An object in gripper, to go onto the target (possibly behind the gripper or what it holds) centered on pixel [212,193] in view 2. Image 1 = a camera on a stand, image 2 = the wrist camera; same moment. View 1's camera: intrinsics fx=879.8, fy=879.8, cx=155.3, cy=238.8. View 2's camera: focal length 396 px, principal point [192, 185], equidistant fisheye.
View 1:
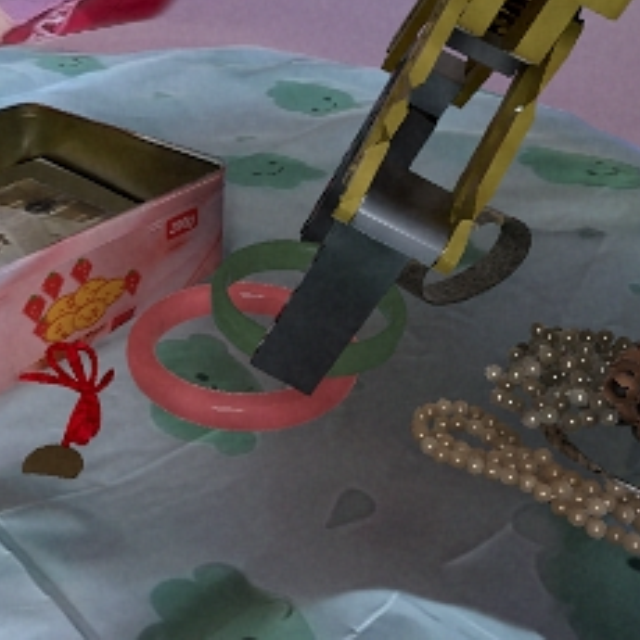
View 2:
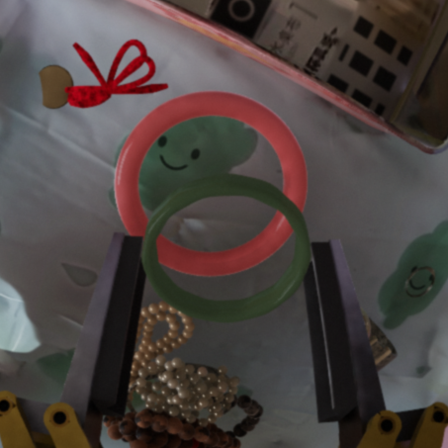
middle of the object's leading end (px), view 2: [226, 246]
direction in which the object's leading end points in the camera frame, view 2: [0.04, -0.42, 0.91]

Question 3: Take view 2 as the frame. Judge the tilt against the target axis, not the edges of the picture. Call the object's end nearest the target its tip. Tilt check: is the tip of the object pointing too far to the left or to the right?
right
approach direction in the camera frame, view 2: [0.00, -0.31, 0.95]

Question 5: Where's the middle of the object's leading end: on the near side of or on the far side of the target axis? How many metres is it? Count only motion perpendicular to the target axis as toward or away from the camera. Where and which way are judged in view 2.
far side, 0.022 m

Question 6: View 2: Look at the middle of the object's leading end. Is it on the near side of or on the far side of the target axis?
far side
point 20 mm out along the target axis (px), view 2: [214, 210]
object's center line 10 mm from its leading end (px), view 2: [226, 260]
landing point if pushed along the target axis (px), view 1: [302, 335]

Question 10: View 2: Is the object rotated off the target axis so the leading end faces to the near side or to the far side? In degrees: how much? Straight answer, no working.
near side, 6.6°

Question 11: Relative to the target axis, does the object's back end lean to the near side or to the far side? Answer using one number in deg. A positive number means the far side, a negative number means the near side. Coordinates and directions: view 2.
+6.6
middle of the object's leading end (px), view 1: [303, 317]
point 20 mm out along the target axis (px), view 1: [243, 287]
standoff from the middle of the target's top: 0.007 m
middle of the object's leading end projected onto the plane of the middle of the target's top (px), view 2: [224, 238]
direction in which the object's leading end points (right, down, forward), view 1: [-0.09, 0.85, 0.52]
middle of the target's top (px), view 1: [242, 334]
